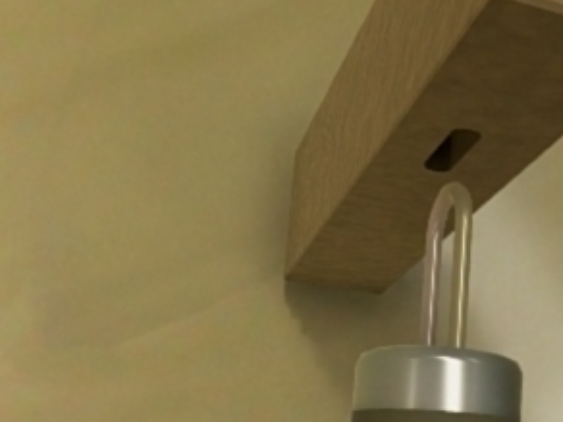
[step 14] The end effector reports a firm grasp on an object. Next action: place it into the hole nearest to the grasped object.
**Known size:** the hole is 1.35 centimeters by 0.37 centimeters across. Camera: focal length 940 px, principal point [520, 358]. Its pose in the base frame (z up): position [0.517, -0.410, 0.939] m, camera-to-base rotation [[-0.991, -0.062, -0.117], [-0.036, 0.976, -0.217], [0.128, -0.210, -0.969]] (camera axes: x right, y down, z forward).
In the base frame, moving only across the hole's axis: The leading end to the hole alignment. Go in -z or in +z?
-z
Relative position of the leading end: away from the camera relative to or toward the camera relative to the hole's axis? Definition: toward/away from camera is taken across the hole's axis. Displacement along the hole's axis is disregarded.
toward
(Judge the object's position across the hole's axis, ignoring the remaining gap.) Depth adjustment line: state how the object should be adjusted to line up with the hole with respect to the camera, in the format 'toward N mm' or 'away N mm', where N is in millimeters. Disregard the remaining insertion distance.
away 4.4 mm
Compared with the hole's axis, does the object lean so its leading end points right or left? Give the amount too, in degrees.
0°
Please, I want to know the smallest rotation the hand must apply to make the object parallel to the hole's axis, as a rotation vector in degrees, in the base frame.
[5, 0, 0]
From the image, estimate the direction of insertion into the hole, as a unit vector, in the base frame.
[0.00, -1.00, 0.00]
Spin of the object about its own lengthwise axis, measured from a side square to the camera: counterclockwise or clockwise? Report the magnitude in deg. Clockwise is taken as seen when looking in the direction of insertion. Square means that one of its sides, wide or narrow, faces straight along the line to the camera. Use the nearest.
clockwise, 20°
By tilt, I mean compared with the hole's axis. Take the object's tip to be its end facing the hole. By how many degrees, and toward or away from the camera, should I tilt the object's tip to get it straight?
5 degrees, away from the camera.
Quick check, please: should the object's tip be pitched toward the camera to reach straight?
No
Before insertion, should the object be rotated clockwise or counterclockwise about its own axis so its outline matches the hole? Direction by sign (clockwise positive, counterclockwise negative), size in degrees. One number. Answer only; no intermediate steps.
-1
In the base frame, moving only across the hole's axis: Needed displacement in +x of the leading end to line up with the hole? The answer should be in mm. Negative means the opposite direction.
0.1
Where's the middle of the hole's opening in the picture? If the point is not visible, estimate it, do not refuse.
[451, 151]
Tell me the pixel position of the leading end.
[451, 184]
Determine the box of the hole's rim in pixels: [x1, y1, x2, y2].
[423, 128, 481, 172]
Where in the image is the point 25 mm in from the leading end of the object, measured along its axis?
[438, 394]
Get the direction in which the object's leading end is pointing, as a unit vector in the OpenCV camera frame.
[0.05, -0.99, 0.14]
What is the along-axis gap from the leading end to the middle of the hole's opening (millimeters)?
6.2 mm
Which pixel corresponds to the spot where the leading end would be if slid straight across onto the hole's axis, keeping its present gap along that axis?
[448, 198]
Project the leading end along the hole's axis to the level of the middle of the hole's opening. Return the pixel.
[454, 135]
